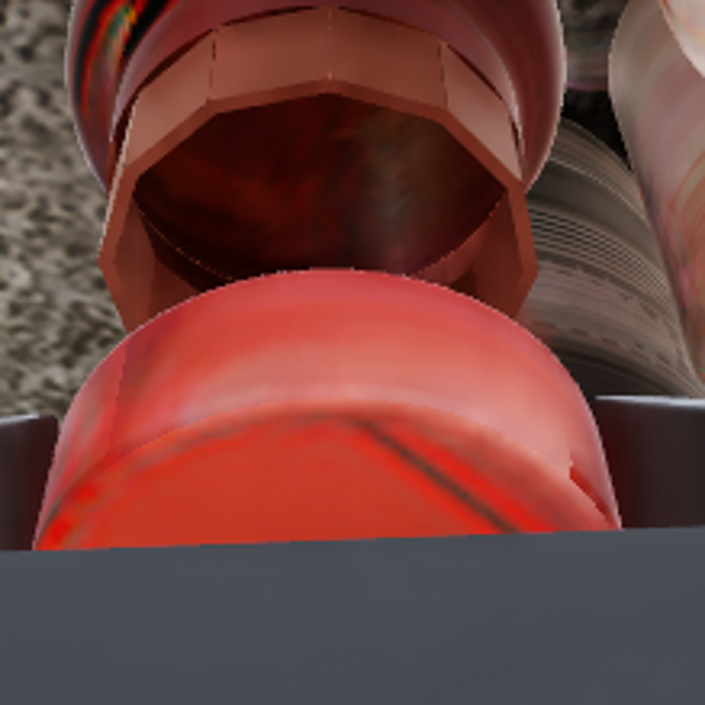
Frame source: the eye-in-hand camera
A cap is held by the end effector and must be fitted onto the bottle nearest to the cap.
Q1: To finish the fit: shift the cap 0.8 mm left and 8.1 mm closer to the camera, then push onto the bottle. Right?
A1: No. Swing the cap's back end 3.3 deg farther from the camera, pivoting on its leading end. Then make that move, and slide it straight on.
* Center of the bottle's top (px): (320, 267)
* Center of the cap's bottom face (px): (330, 484)
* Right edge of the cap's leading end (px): (601, 479)
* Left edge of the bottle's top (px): (101, 270)
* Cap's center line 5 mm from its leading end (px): (331, 527)
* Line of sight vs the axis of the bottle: 38.6 deg
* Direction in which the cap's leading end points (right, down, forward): [-0.05, -0.55, 0.83]
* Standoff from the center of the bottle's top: 19.9 mm
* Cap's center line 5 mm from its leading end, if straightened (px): (331, 529)
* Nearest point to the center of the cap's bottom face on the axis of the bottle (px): (321, 417)
